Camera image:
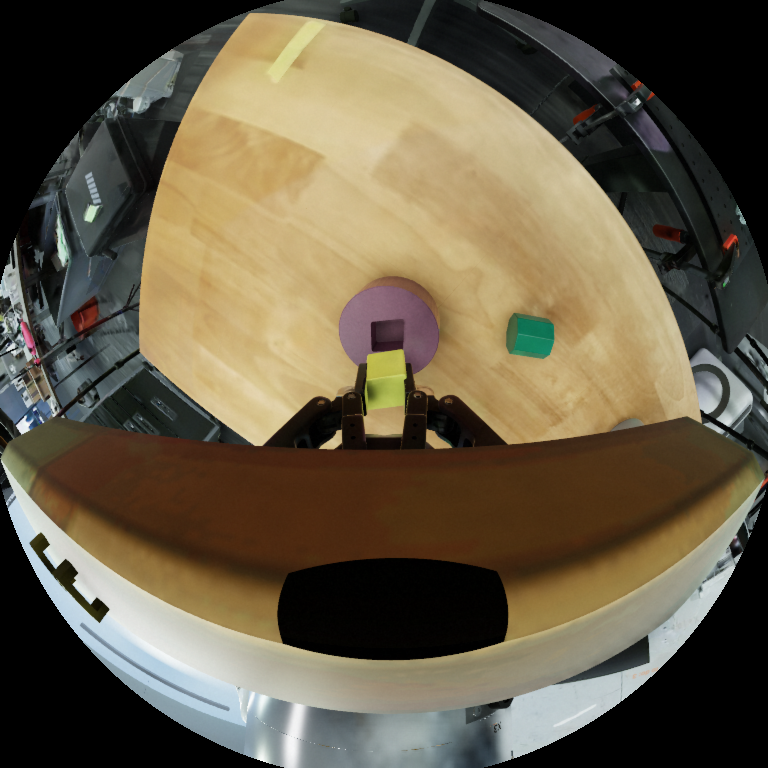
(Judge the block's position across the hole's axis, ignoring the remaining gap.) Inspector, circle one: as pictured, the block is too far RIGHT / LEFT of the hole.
Right

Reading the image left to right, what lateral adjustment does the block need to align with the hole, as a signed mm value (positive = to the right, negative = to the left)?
-8 mm

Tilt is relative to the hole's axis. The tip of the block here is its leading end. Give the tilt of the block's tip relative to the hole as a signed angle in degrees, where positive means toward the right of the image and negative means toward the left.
-10°

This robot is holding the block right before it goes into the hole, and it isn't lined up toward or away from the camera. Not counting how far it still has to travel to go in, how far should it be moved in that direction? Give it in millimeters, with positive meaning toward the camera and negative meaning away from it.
+9 mm

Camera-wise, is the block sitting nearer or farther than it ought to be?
farther
